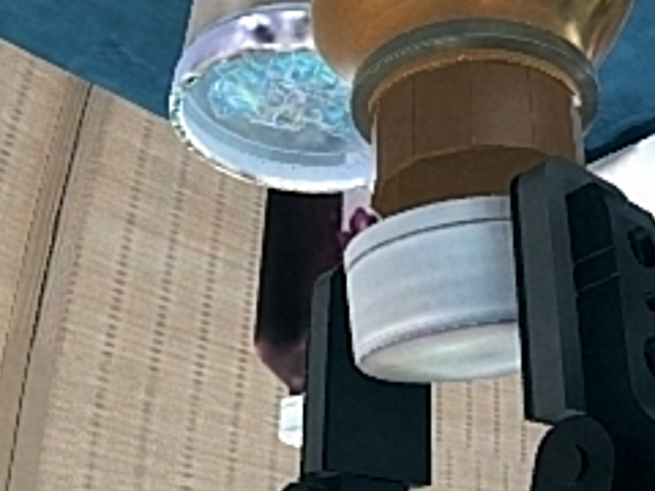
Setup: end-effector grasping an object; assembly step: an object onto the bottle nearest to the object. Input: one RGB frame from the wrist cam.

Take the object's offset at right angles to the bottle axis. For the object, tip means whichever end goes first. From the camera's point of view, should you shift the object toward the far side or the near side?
The near side
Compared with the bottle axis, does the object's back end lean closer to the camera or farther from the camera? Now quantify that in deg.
Farther, 5°
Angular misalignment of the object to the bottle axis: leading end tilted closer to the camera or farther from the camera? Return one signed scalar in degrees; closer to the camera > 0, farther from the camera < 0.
5
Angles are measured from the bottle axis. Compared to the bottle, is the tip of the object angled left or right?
Left.
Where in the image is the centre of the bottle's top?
[479, 200]
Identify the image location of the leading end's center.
[468, 245]
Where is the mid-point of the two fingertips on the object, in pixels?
[464, 266]
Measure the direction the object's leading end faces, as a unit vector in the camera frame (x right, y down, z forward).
[-0.11, -0.88, 0.47]
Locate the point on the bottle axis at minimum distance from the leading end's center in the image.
[480, 226]
